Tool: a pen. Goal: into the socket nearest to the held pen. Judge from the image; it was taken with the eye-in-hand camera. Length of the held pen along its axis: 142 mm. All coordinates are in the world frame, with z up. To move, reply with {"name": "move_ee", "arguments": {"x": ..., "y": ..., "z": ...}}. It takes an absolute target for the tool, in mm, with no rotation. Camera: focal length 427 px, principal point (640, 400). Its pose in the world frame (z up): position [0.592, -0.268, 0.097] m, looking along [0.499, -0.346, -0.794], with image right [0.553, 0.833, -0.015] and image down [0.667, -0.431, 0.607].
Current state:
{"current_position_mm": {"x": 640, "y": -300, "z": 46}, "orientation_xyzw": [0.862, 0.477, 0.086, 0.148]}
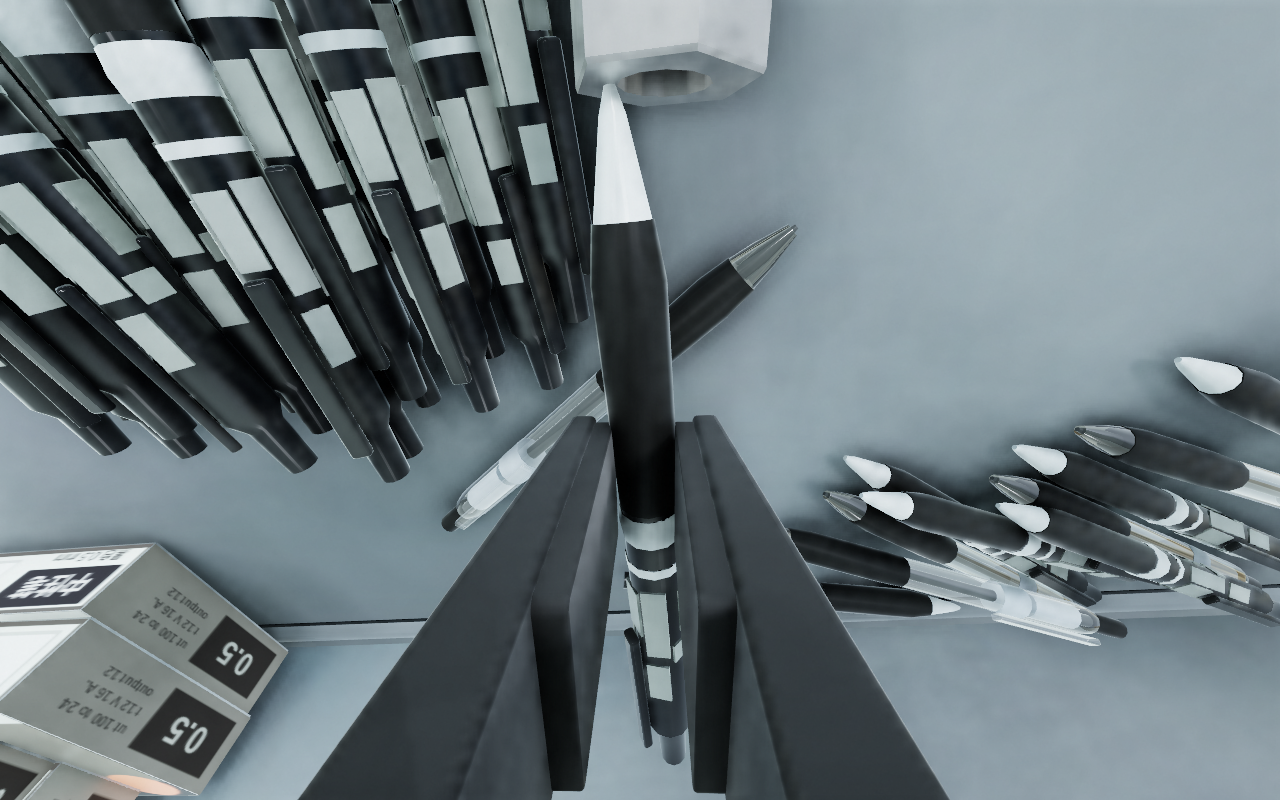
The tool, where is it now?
{"x": 640, "y": -300, "z": 46}
